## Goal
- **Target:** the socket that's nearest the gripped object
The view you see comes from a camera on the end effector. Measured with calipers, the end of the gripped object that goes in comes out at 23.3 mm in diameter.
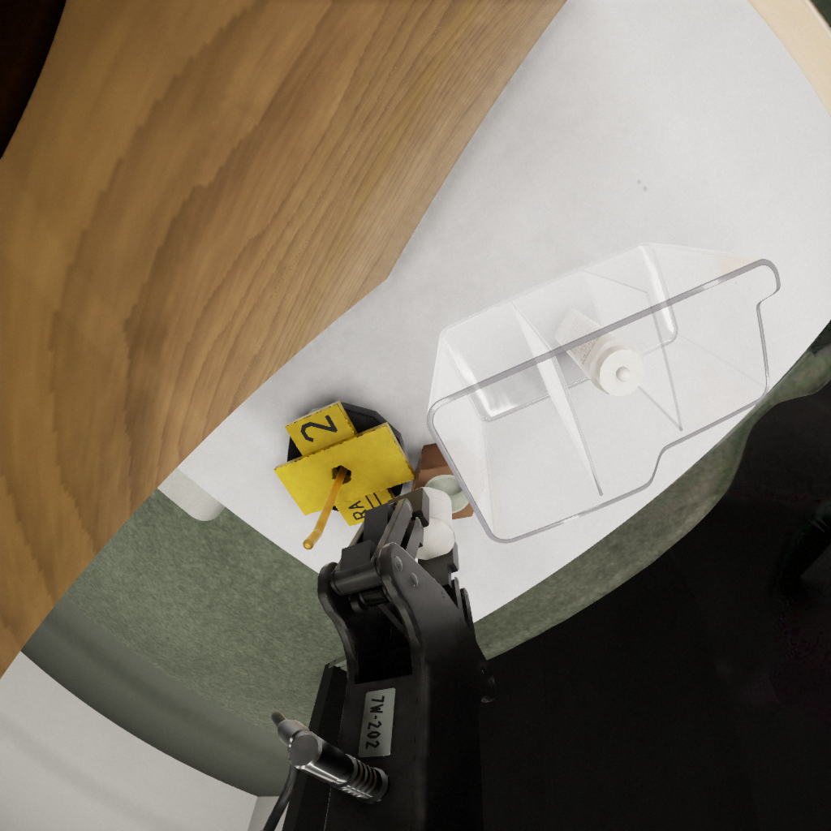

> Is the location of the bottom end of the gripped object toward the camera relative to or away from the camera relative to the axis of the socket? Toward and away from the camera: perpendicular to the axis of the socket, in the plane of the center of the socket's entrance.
Toward
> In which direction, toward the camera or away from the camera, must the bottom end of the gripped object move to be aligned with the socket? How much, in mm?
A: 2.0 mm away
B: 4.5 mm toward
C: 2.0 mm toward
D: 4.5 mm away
D
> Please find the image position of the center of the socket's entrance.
(446, 494)
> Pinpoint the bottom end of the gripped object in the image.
(428, 505)
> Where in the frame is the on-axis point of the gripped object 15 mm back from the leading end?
(427, 524)
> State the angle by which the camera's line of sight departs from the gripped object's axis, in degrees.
37°
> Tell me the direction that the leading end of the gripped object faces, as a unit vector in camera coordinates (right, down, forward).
[0.06, -0.43, 0.90]
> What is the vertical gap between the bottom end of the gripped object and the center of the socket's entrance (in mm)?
16.4 mm
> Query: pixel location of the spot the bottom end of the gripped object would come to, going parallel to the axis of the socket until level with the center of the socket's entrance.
(430, 487)
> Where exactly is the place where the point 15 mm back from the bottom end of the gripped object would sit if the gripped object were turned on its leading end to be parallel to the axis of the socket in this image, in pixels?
(426, 524)
